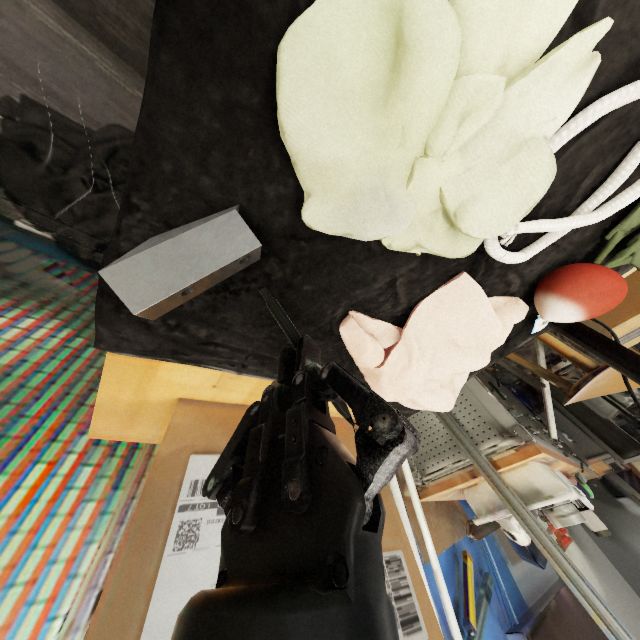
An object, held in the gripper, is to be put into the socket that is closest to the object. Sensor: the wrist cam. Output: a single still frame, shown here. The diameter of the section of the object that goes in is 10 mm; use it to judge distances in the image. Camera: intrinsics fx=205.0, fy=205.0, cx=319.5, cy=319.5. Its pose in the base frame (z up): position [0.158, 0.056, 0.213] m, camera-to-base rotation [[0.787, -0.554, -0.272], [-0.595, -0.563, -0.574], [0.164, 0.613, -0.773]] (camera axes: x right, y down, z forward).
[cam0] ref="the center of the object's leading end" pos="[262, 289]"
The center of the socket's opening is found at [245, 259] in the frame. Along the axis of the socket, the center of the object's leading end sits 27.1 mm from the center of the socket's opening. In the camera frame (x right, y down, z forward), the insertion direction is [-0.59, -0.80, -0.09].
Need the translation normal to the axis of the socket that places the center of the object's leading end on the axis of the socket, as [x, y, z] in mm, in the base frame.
[4.0, 0.6, 1.1]
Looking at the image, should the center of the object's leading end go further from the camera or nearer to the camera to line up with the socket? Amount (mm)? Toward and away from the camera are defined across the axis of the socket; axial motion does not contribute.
Unclear from this view: somewhere between 11 mm nearer and 0 mm. A closer look or another angle would help.
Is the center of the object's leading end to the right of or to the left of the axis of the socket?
left
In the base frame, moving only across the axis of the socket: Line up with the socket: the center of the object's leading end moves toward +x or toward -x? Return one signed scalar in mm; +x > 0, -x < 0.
4
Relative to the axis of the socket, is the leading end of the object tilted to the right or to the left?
right
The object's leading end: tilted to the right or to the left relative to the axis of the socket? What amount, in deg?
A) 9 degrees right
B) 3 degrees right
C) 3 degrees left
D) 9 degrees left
B
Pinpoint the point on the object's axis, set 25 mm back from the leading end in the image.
[279, 313]
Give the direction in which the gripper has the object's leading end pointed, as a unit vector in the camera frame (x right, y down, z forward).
[-0.55, -0.83, -0.07]
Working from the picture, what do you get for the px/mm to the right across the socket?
1.2
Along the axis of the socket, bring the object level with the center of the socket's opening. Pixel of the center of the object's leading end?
[242, 262]
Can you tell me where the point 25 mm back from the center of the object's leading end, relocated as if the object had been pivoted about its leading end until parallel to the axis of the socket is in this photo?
[280, 313]
